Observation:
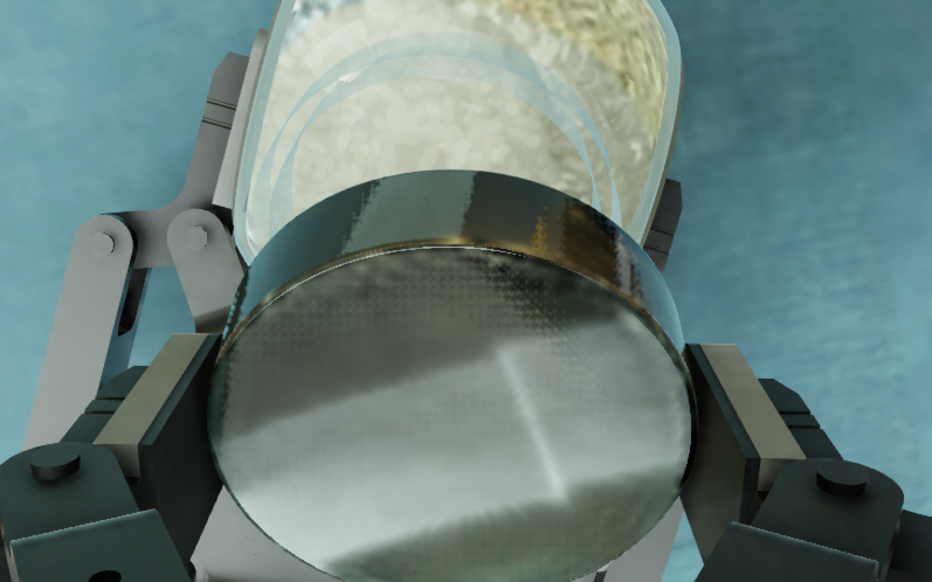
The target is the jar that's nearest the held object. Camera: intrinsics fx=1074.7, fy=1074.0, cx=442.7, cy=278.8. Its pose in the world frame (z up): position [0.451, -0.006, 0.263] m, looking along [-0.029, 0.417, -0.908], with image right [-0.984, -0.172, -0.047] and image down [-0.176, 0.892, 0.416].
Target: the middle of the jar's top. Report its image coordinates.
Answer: [434, 240]
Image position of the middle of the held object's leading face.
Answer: [453, 363]
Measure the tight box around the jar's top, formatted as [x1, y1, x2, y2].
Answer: [250, 55, 622, 400]
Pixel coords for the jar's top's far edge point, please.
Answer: [418, 400]
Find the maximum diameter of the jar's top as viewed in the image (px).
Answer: 373 px
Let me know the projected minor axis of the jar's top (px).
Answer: 342 px
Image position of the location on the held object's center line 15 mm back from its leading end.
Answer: [450, 435]
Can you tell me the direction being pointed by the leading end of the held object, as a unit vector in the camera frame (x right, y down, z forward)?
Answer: [0.03, -0.58, 0.81]
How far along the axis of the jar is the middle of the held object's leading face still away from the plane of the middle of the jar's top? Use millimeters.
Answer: 24 mm
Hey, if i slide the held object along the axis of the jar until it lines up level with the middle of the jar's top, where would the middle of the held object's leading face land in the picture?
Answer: [459, 292]
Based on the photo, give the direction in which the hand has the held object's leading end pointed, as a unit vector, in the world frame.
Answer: [0.05, -0.18, -0.98]
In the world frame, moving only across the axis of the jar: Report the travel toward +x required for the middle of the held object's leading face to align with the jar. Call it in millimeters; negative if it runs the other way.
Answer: 6
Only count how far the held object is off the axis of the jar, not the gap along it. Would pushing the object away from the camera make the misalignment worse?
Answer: Yes
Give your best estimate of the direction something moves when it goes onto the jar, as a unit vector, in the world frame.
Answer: [0.00, 0.00, -1.00]
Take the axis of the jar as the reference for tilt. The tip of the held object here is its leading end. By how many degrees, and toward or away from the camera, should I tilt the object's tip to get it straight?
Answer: 10.7 degrees, away from the camera.
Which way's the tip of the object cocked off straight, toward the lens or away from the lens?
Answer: Toward
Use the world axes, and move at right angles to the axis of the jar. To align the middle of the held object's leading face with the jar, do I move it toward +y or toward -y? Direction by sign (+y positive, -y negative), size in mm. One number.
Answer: -8
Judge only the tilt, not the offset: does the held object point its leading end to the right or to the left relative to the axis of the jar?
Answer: left
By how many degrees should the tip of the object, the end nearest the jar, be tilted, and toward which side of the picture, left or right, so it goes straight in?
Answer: 2.0° to the right
